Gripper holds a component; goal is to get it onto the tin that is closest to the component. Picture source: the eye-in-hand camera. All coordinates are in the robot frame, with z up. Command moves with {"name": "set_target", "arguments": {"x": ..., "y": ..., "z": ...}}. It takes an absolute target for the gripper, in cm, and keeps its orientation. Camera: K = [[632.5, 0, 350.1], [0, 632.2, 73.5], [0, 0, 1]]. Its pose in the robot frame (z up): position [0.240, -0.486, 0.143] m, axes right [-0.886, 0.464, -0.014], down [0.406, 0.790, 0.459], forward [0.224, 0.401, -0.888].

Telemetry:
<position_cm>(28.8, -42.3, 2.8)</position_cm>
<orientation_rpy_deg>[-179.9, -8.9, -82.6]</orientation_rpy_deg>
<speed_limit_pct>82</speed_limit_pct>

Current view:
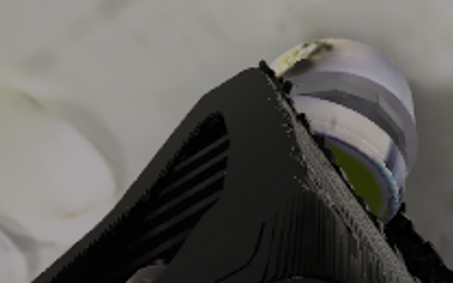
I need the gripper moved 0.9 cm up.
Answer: {"name": "set_target", "arguments": {"x": 28.8, "y": -42.3, "z": 3.7}}
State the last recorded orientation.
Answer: [-179.9, -8.9, -82.6]
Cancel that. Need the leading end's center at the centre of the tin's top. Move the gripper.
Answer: {"name": "set_target", "arguments": {"x": 28.6, "y": -41.6, "z": 1.9}}
